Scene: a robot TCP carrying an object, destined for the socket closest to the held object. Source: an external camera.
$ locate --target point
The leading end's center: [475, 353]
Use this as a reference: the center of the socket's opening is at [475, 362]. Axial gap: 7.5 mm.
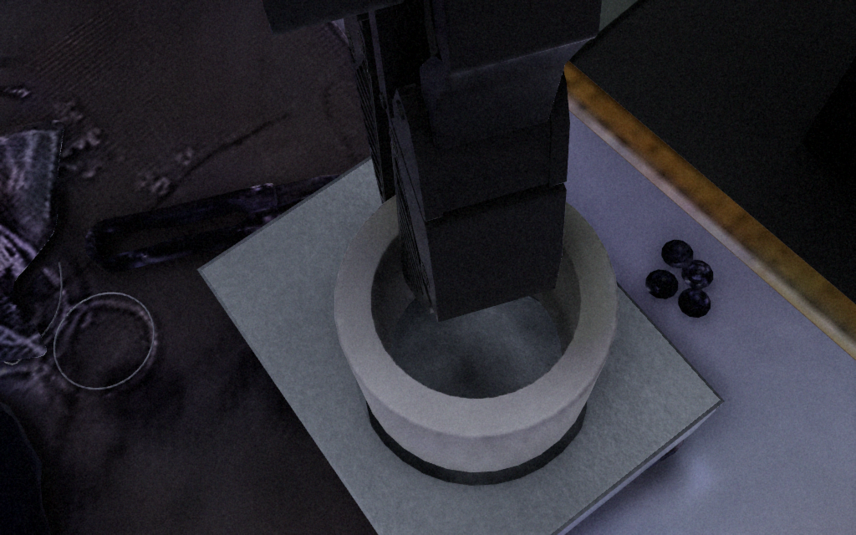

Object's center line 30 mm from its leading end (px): [475, 318]
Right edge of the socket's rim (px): [598, 362]
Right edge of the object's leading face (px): [594, 353]
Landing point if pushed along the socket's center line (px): [475, 361]
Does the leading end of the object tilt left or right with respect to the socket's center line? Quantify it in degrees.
0°
